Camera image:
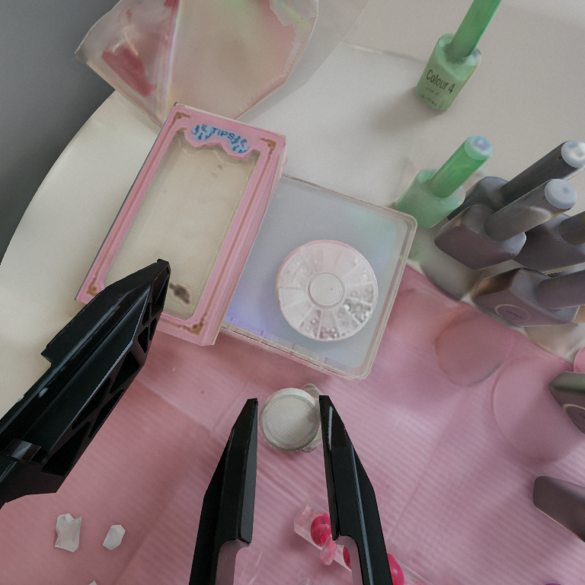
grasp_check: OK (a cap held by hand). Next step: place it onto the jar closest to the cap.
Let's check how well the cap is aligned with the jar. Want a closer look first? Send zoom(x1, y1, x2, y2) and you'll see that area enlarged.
zoom(210, 340, 370, 500)
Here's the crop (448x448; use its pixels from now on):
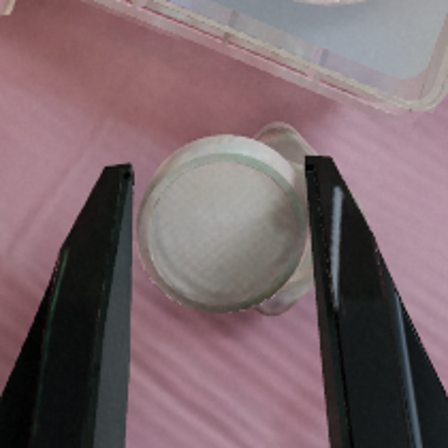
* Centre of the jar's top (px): [277, 227]
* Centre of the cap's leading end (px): [223, 215]
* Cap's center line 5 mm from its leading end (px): [223, 228]
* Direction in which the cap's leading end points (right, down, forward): [0.01, -0.01, 1.00]
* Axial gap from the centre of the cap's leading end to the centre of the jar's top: 17.9 mm
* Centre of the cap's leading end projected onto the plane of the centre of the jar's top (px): [224, 189]
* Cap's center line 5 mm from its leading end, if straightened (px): [223, 223]

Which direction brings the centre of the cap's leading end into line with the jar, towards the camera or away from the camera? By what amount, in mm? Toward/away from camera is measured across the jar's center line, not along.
8.1 mm away

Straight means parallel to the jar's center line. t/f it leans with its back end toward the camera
false

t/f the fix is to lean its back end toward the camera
true
